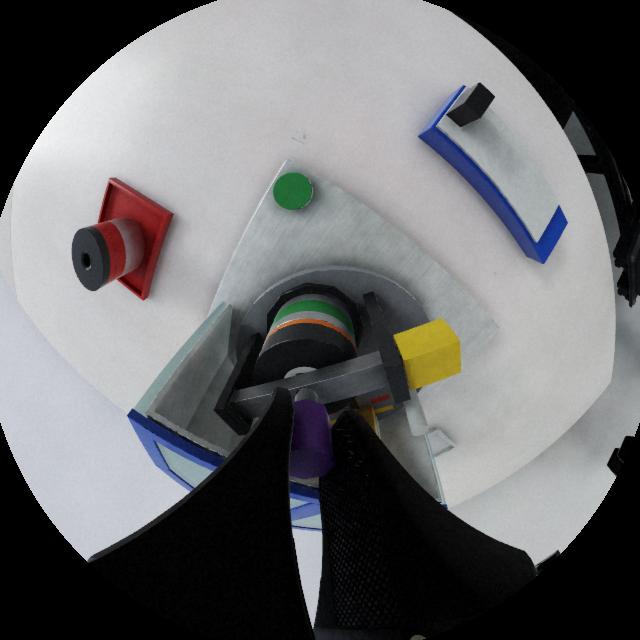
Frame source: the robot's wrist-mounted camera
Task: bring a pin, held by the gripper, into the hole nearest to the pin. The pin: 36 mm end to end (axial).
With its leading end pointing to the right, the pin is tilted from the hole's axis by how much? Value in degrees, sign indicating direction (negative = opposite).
-4
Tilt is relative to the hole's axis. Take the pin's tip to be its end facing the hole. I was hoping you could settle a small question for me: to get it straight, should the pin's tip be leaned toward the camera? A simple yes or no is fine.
Yes
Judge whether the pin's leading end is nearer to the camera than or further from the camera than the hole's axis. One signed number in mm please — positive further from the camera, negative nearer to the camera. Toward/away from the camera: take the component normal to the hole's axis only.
-7
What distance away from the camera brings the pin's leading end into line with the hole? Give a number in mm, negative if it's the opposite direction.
7
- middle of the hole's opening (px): [305, 397]
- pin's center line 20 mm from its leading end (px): [305, 427]
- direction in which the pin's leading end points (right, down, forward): [-0.04, -0.33, 0.94]
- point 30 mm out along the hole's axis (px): [297, 457]
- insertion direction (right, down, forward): [0.05, -0.48, 0.88]
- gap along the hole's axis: 4 mm
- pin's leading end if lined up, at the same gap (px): [304, 404]
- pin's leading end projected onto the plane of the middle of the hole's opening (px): [306, 386]
